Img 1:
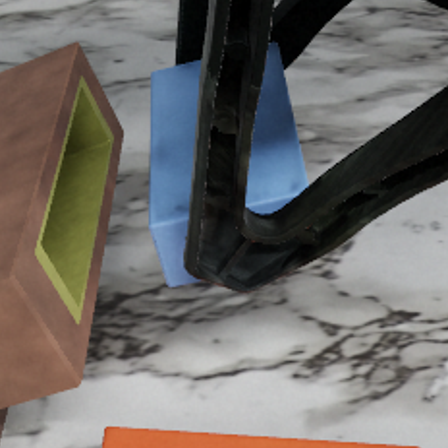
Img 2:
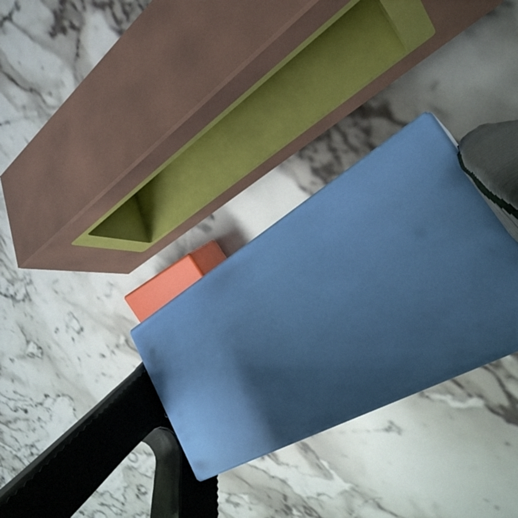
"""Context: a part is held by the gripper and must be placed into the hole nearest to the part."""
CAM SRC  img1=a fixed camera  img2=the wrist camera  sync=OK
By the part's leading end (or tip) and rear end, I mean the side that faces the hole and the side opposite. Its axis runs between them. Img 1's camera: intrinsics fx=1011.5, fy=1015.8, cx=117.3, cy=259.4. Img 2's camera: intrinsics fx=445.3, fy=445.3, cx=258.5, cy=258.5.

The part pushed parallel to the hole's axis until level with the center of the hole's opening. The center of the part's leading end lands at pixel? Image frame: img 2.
(234, 156)

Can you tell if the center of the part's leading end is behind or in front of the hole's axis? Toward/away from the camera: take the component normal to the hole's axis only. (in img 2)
behind

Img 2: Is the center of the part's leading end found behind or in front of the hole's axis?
behind

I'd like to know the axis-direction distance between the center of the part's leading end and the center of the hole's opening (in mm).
16.8 mm

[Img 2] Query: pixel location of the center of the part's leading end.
(268, 241)

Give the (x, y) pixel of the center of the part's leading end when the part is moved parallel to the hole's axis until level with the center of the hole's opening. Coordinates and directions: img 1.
(84, 195)

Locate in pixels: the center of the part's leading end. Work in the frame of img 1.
(158, 169)

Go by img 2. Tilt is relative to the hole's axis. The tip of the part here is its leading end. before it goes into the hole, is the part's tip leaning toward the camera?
yes

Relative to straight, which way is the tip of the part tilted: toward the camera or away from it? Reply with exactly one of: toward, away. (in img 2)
toward

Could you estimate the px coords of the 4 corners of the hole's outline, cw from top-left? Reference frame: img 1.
(81, 86), (110, 142), (79, 308), (40, 244)

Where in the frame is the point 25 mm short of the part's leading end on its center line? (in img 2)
(348, 384)

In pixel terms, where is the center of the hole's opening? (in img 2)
(230, 151)

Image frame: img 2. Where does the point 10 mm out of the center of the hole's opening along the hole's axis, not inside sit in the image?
(250, 201)

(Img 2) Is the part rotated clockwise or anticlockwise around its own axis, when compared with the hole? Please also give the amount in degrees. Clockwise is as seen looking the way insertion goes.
anticlockwise, 1°

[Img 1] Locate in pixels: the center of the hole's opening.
(80, 186)

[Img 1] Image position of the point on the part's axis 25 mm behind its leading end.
(280, 142)

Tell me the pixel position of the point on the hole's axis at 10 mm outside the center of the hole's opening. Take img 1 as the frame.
(124, 171)
